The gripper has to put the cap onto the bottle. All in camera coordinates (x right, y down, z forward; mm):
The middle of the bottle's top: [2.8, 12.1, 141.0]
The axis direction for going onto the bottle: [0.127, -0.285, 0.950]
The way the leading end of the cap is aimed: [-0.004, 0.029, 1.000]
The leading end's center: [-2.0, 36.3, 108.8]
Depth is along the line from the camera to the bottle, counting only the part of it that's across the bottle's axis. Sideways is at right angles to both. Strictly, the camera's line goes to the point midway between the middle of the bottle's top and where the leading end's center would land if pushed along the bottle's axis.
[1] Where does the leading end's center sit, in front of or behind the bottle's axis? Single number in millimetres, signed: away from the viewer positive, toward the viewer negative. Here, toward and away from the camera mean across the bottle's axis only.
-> 13.5

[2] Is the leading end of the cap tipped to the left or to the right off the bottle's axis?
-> Left

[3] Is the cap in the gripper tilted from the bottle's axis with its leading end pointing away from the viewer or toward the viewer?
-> Away
